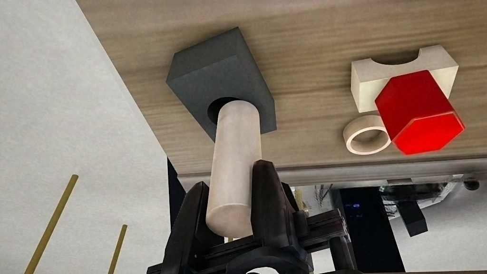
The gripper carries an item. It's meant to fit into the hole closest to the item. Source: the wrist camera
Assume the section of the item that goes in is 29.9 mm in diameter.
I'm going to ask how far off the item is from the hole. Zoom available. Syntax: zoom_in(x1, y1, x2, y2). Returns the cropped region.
zoom_in(160, 30, 390, 260)
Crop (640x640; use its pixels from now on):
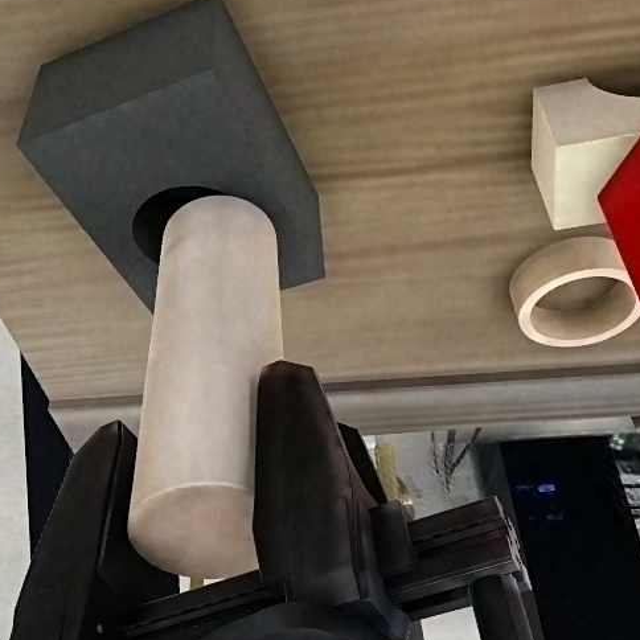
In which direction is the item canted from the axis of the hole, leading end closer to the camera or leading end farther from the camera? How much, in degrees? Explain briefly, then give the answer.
Leading end at x=219, y=241
50 mm back along its center line: x=213, y=379
If it were straight, that would be at x=214, y=400
The difference has a component of 19.5 px closer to the camera
At about 2.65 px/mm, that's 19.5 / 2.65 = 7.4 mm
Its back end leans asin(7.4 / 50) = 9° that way, so its leading end points farther from the camera
Final answer: 9 degrees farther
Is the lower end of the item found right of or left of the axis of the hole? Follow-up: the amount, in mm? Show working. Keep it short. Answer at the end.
Leading end at x=219, y=241, hole at x=192, y=232
Gap along the axis ≈ 3.0 mm
Pushed straight in, it lands at x=220, y=233
Its miss has a component of 27.5 px right
Scale that way ≈ 3.79 px/mm
Offset = 27.5 / 3.79 = 7.3 mm
Final answer: 7.3 mm right
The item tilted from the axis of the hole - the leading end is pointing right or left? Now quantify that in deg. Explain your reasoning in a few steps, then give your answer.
Leading end at x=219, y=241
50 mm back along its center line: x=213, y=379
If it were straight, that would be at x=214, y=400
The difference has a component of 2.3 px left
At about 4.61 px/mm, that's 2.3 / 4.61 = 0.5 mm
Its back end leans asin(0.5 / 50) = 1° that way, so its leading end points right
Final answer: 1 degree right
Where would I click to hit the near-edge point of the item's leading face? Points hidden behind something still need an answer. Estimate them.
x=223, y=193
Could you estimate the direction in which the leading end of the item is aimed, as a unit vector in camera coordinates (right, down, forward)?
[0.02, -0.64, 0.77]
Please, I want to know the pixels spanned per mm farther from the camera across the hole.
2.7
